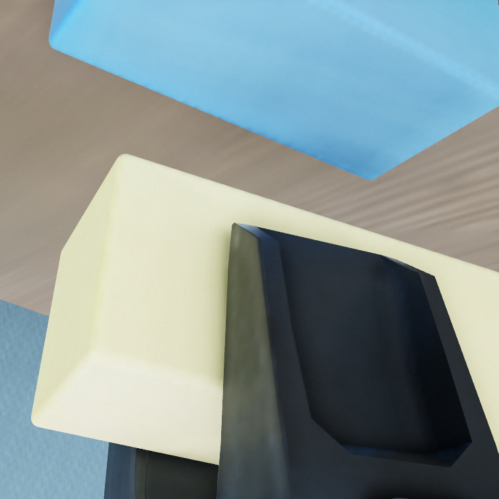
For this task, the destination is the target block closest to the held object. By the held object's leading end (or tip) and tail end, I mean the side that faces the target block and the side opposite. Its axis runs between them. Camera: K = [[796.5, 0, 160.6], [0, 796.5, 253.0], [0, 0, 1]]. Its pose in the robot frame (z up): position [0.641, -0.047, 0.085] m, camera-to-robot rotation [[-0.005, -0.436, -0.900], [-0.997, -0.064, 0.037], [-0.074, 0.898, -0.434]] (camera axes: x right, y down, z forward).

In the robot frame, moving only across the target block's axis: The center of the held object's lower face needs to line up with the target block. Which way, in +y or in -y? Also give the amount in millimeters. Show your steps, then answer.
Move right ≈ 0.6 mm, along [0.12, -0.99, 0.00]
Move away from the camera ≈ -20.6 mm, along [-0.99, -0.12, 0.00]
y: 0.6 × -0.99 + -20.6 × -0.12 = 1.9 mm
=> +y, 1.9 mm
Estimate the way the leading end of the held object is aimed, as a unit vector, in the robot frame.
[-0.08, -0.02, -1.00]
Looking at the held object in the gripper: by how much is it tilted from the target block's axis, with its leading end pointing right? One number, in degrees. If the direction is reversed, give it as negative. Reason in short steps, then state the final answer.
Leading end at (277, 259)
10 mm back along its center line: (275, 317)
If it were straight, that would be at (276, 319)
The difference has a component of 0.6 px left
At about 6.8 px/mm, that's 0.6 / 6.8 = 0.1 mm
Its tail end leans asin(0.1 / 10) = 1° that way, so its leading end points right
=> 1
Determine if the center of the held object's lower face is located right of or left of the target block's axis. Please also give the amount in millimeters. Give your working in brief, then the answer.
Leading end at (277, 259), target block at (282, 74)
Gap along the axis ≈ 19.2 mm
Pushed straight on, it lands at (278, 154)
Its miss has a component of 3.7 px left
Scale that way ≈ 6.59 px/mm
Offset = 3.7 / 6.59 = 0.6 mm
=> left, 0.6 mm
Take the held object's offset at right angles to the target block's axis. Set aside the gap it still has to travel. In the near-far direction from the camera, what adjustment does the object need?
Move it nearer the camera.
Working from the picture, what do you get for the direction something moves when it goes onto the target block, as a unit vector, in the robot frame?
[0.00, 0.00, -1.00]
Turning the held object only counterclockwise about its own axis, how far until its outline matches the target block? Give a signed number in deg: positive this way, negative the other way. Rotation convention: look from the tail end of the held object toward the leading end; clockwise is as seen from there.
-9
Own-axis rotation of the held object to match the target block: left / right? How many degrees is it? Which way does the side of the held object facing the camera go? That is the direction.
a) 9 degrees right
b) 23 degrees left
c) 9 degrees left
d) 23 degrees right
a
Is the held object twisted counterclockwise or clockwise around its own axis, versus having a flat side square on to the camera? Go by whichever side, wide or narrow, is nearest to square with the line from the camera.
clockwise
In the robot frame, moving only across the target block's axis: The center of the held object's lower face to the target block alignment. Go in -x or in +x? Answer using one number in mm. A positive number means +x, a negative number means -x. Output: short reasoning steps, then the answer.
Move right ≈ 0.6 mm, along [0.12, -0.99, 0.00]
Move away from the camera ≈ -20.6 mm, along [-0.99, -0.12, 0.00]
x: 0.6 × 0.12 + -20.6 × -0.99 = 20.5 mm
=> 20.5
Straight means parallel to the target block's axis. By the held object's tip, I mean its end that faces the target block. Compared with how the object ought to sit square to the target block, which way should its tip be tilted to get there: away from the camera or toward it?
Toward it
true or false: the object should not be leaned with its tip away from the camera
true
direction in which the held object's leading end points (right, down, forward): [0.09, -0.86, 0.51]
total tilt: 5 degrees
